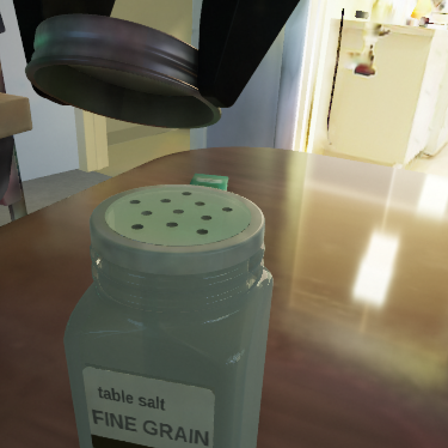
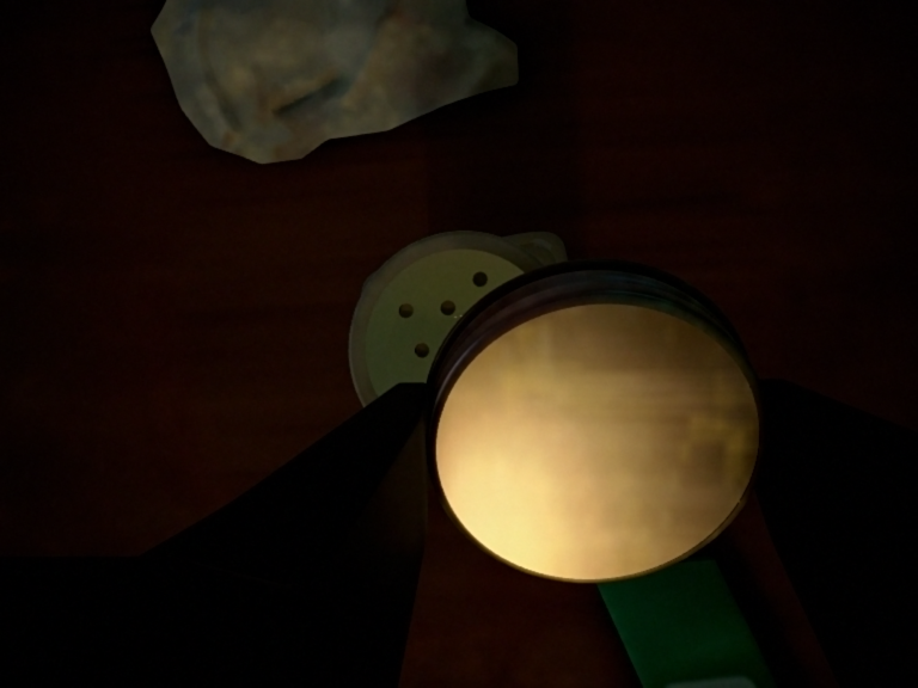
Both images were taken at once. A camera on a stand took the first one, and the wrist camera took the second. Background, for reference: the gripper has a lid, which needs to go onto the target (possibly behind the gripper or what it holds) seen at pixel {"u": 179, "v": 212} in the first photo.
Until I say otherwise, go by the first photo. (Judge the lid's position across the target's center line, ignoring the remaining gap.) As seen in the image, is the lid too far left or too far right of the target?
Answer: Too far left
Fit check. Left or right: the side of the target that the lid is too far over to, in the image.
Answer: Left
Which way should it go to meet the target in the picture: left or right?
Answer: Right
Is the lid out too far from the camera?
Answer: Yes
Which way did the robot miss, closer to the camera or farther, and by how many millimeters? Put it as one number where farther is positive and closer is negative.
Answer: +19.9 mm
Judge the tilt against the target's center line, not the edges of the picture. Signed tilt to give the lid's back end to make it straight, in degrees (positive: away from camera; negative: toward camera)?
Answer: -26°
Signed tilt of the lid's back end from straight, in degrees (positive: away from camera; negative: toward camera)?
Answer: +26°
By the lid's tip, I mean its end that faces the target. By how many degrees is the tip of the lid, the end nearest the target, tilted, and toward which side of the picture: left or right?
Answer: 10° to the left
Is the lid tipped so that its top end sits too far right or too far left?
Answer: right
